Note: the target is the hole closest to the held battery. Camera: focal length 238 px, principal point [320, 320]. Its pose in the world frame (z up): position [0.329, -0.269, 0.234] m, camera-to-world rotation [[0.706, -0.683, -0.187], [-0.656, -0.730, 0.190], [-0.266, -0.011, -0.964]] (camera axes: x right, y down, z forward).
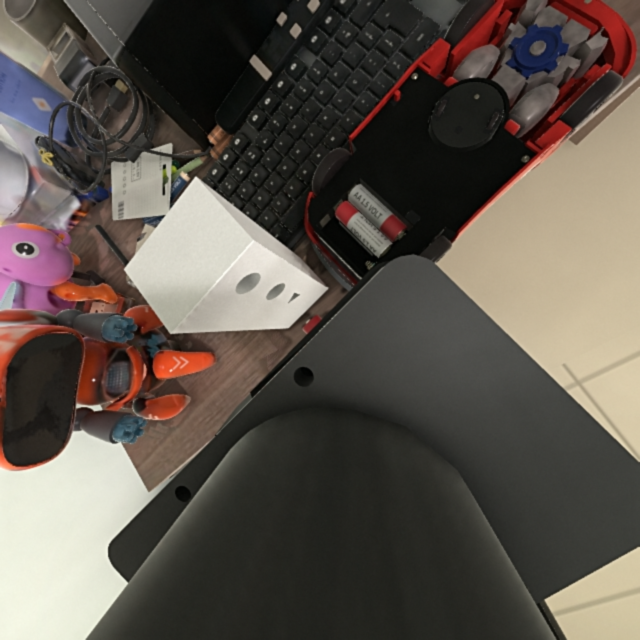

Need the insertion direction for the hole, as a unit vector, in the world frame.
[0.00, 1.00, 0.00]
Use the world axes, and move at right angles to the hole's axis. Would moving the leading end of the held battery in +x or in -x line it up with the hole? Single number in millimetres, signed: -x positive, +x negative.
3
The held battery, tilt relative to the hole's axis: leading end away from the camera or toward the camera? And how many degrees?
toward, 6.7°
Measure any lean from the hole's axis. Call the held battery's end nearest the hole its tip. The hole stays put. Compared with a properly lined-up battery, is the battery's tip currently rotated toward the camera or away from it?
The tip is rotated 6.7° toward the camera.
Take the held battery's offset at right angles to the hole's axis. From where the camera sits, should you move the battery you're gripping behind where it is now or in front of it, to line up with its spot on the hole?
In front
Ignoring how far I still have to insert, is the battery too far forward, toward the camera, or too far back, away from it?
It's too far back.
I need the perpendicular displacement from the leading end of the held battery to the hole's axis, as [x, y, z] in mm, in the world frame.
[-2.7, 0.0, 4.3]
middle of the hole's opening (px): [275, 291]
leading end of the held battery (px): [308, 320]
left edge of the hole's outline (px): [266, 299]
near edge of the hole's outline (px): [272, 288]
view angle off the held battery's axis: 84.0°
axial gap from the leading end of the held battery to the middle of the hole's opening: 29 mm
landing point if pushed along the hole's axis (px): [281, 289]
